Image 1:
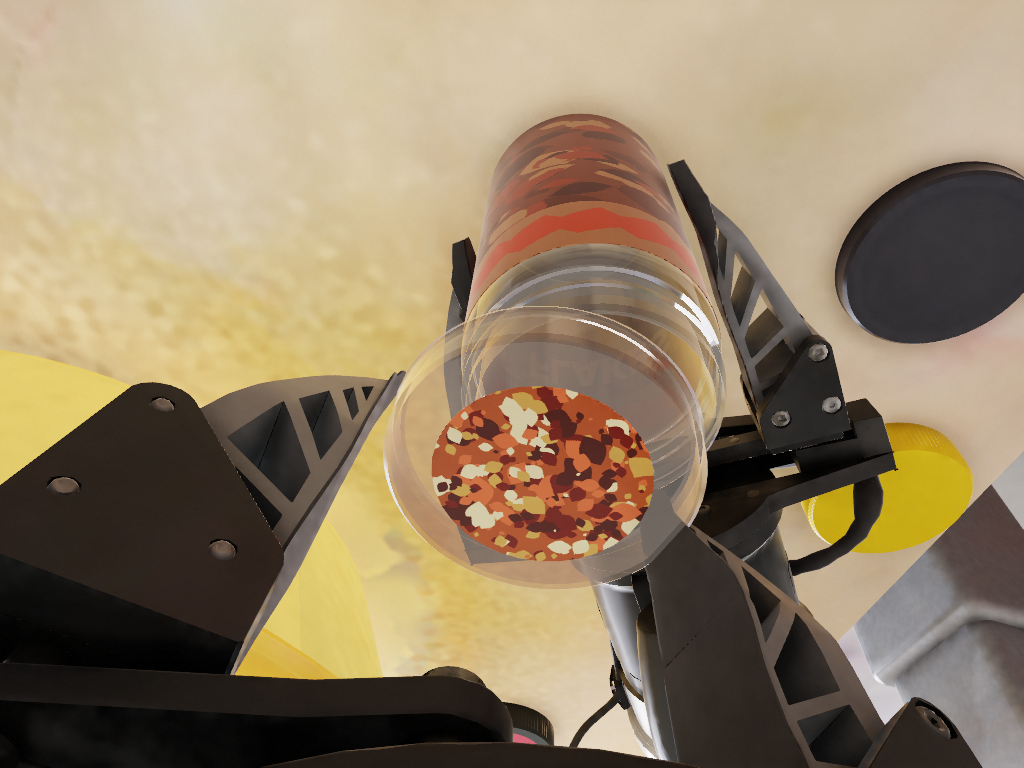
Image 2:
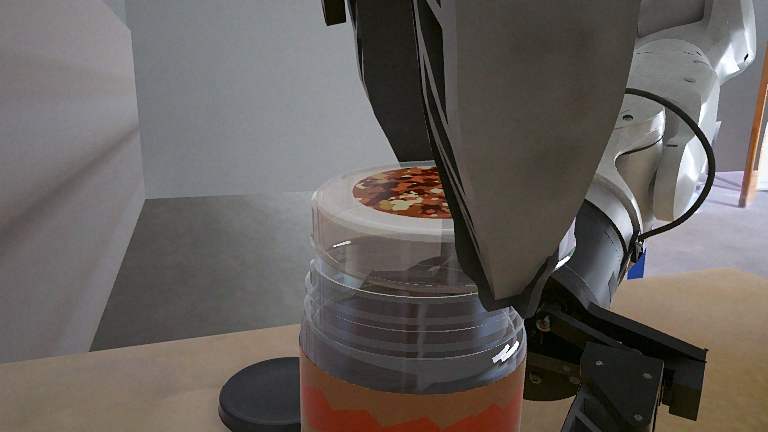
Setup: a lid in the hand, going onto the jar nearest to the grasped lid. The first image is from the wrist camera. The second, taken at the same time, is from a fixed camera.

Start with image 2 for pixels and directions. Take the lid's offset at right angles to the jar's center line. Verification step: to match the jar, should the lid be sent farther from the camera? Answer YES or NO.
YES

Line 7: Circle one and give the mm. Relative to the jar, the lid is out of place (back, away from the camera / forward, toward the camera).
Forward, toward the camera, 8.8 mm

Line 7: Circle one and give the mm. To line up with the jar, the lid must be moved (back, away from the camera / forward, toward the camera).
Back, away from the camera, 8.8 mm

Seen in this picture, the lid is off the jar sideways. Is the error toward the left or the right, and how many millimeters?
Toward the right, 6.5 mm

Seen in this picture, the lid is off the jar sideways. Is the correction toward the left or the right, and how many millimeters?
Toward the left, 6.5 mm

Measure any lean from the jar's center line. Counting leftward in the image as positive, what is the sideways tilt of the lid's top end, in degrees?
2°

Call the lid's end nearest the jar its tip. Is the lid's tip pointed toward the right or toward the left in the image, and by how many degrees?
Toward the right, 2°

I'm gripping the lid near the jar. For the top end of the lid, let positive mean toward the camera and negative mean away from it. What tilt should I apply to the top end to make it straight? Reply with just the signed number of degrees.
-6

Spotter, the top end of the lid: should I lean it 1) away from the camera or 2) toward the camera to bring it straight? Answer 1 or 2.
1

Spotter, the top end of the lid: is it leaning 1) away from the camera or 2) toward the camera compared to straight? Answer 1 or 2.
2
